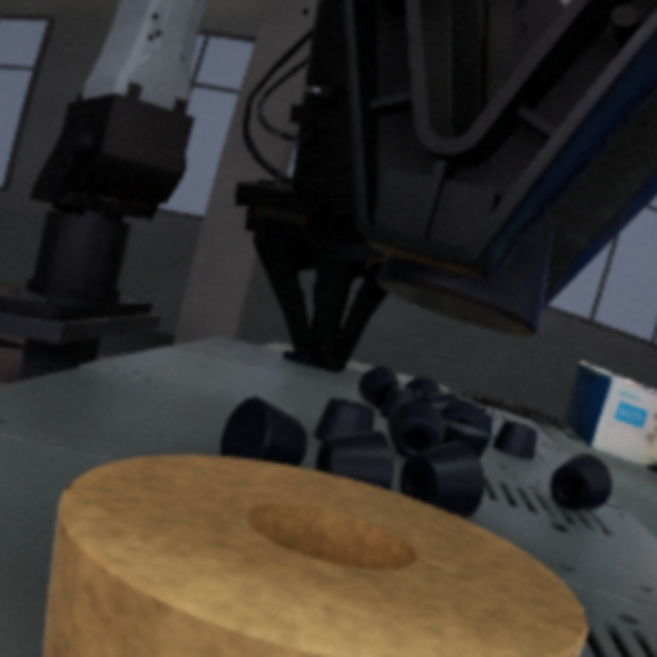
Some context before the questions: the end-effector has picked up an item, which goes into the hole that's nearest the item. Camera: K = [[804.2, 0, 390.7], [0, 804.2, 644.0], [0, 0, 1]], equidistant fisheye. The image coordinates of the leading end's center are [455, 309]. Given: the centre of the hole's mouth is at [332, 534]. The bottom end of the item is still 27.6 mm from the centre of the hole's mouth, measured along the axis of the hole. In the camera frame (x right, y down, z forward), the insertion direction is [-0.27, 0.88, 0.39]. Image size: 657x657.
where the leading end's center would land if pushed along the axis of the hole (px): [387, 541]
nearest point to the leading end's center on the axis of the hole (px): [398, 292]
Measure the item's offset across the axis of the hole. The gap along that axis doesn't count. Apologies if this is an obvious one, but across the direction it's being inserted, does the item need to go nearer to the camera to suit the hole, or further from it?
nearer
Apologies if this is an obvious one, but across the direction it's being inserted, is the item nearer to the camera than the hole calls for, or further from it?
further
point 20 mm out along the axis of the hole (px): [379, 360]
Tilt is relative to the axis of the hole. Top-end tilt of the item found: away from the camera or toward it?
The top end is tilted 6.7° away from the camera.
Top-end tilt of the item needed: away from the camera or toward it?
The top end needs tilting 6.7° toward the camera.
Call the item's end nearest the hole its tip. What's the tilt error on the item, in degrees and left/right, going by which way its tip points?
2.5° left
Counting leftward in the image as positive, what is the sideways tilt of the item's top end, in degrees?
-2.5°
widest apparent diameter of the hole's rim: 175 px
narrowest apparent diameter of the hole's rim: 51 px
